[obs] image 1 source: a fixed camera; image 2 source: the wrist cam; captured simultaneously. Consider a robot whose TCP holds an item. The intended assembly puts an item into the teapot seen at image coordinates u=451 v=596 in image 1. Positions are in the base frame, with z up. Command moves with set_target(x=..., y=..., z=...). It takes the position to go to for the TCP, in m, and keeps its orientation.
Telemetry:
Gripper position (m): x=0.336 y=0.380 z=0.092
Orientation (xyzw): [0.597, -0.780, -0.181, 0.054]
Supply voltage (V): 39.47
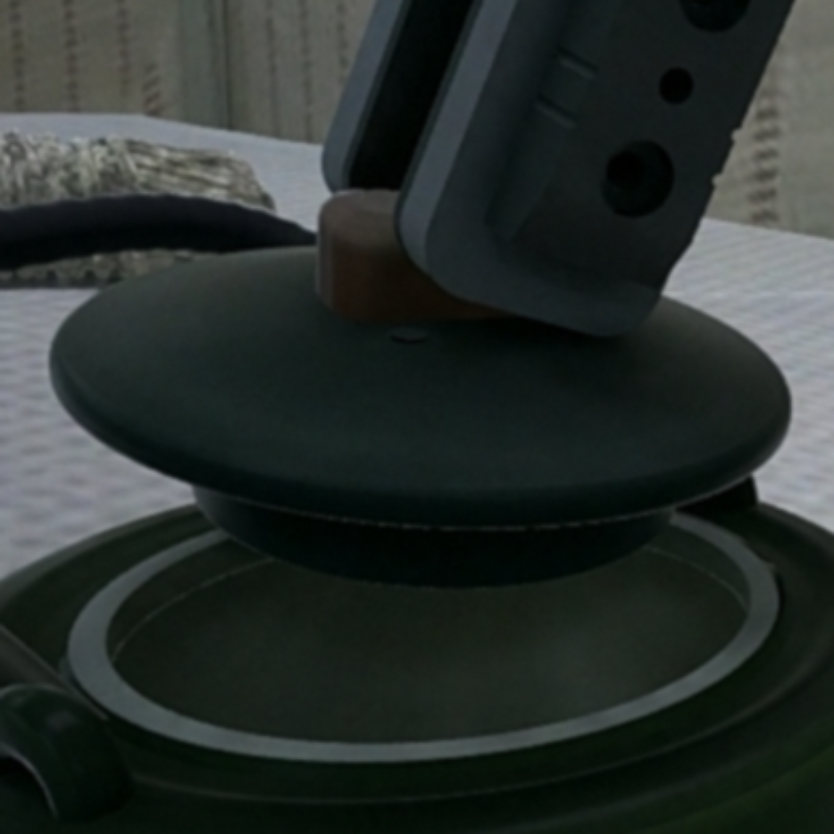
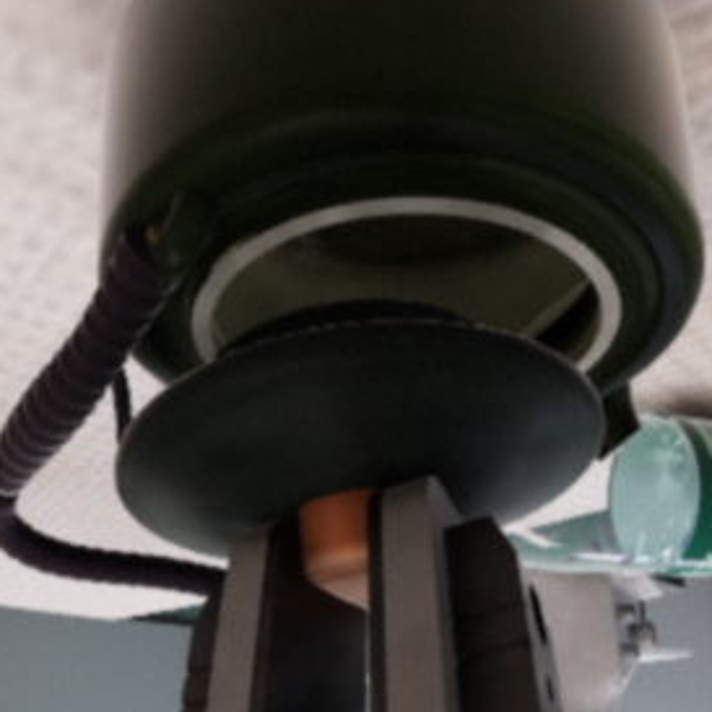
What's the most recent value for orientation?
[0.597, -0.780, -0.181, 0.054]
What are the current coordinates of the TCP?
x=0.336 y=0.380 z=0.092
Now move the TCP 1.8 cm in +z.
set_target(x=0.336, y=0.380, z=0.110)
